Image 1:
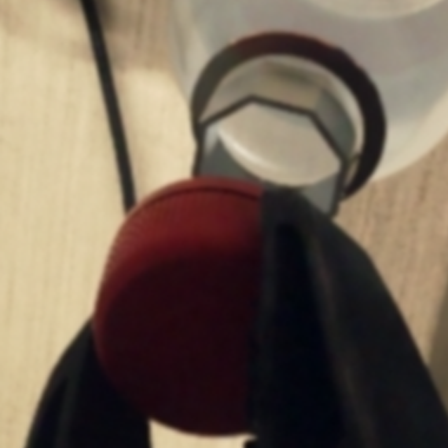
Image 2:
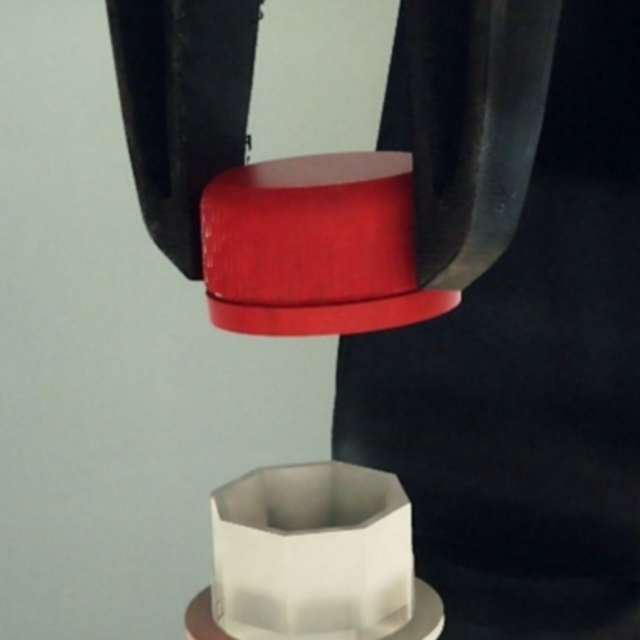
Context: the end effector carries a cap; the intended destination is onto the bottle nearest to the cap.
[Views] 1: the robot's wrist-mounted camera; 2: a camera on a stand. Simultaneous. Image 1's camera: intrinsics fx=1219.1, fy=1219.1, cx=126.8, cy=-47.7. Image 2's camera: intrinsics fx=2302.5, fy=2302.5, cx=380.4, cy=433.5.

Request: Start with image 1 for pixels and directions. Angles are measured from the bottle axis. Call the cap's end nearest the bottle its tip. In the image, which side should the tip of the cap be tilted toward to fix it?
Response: Right
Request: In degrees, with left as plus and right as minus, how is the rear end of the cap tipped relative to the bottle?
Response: -6°
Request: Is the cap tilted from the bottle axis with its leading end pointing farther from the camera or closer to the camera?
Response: farther
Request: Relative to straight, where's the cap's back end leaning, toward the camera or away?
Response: It's leaning toward the camera.
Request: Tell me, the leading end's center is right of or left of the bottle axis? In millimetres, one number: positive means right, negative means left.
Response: -1
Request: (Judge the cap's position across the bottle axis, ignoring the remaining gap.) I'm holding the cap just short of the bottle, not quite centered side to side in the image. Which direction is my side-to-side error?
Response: Leftward.
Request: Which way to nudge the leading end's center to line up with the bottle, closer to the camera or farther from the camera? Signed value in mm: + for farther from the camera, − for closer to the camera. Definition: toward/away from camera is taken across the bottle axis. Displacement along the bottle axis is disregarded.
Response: -4
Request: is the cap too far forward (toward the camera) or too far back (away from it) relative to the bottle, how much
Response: too far back, 4 mm
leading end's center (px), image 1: [219, 275]
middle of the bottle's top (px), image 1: [267, 168]
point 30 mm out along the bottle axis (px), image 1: [225, 274]
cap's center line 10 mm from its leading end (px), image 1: [210, 317]
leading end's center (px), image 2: [335, 307]
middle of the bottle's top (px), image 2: [309, 496]
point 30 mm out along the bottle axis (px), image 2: [300, 267]
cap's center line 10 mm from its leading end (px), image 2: [328, 226]
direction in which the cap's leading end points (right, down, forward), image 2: [0.08, 0.96, 0.26]
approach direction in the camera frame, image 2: [0.03, 0.93, 0.36]
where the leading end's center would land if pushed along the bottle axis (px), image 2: [341, 498]
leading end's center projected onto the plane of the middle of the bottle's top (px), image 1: [254, 187]
